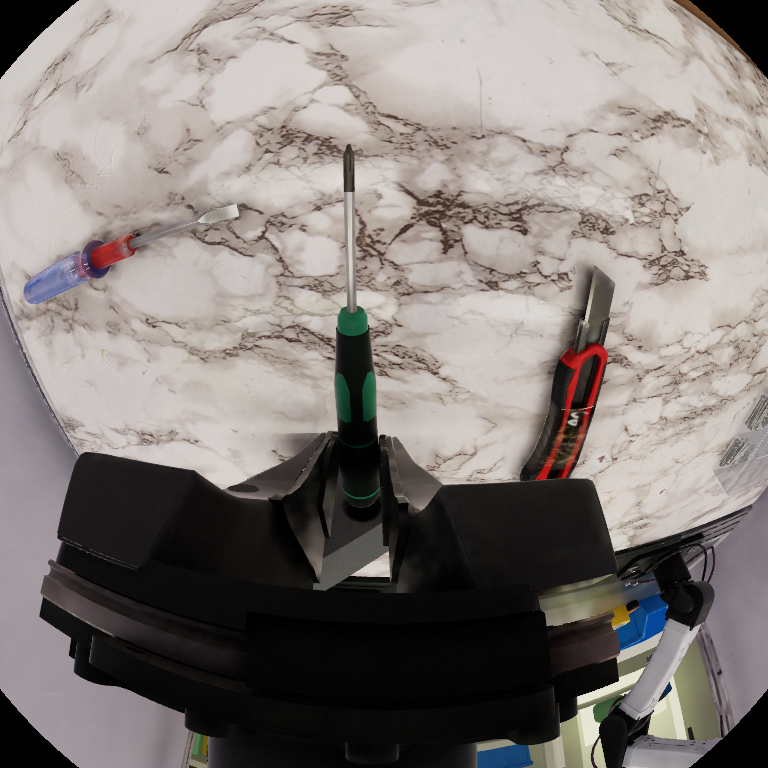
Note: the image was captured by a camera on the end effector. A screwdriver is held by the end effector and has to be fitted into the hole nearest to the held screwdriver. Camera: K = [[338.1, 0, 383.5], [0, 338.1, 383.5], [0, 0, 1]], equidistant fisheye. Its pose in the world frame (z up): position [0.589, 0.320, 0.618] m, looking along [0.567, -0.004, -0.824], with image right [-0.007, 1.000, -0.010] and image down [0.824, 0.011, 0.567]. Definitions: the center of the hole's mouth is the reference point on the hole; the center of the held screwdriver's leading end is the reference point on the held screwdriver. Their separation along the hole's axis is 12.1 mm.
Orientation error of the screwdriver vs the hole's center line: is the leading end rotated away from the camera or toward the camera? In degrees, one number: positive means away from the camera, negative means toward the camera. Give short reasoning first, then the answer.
If it were straight, the screwdriver would be seen about 37° from end-on
It's seen about 32° from end-on
Its tail end leans 37 - 32 = 5° toward the camera, so its leading end points away from the camera
Answer: 5
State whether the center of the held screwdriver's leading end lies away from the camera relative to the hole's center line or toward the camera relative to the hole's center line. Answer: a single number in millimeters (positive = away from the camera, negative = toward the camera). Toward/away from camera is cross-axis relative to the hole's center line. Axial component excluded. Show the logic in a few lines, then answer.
Leading end at (361, 494), hole at (362, 505)
Gap along the axis ≈ 12.1 mm
Pushed straight in, it lands at (362, 508)
Its miss has a component of 2.5 px toward the camera
Scale that way ≈ 1.49 px/mm
Offset = 2.5 / 1.49 = 1.7 mm
Answer: -1.7
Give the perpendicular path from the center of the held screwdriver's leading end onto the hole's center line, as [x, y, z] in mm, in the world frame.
[0.0, 0.1, -1.7]
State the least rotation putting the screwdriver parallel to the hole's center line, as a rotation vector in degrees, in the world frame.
[0, -5, 1]
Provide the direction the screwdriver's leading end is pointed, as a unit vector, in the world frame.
[1.00, -0.01, -0.09]
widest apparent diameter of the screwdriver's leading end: 33 px
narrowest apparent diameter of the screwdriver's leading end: 27 px
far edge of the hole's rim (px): (361, 490)
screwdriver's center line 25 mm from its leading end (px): (359, 466)
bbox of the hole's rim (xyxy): [344, 490, 381, 520]
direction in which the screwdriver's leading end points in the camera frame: [-0.02, 0.77, 0.64]
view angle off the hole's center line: 35 degrees
